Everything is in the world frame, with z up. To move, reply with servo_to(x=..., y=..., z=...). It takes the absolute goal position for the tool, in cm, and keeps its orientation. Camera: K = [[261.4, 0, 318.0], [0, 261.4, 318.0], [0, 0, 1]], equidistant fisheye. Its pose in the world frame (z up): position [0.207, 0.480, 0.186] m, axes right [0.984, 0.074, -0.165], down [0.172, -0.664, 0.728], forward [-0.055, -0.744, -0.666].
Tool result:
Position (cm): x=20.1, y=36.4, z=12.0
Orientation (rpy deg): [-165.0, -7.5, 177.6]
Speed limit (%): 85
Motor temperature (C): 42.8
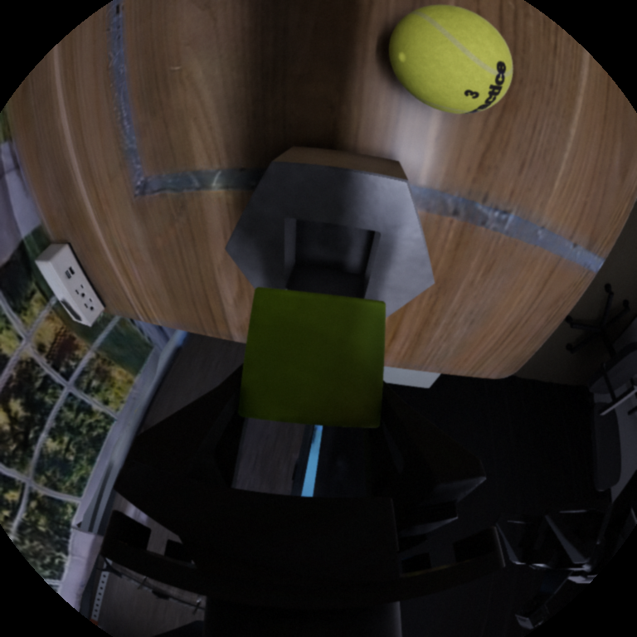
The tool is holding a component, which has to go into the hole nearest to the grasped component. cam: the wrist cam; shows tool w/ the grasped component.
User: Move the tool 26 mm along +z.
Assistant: servo_to(x=20.1, y=36.4, z=14.6)
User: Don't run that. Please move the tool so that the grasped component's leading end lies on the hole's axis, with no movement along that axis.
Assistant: servo_to(x=20.1, y=36.3, z=12.0)
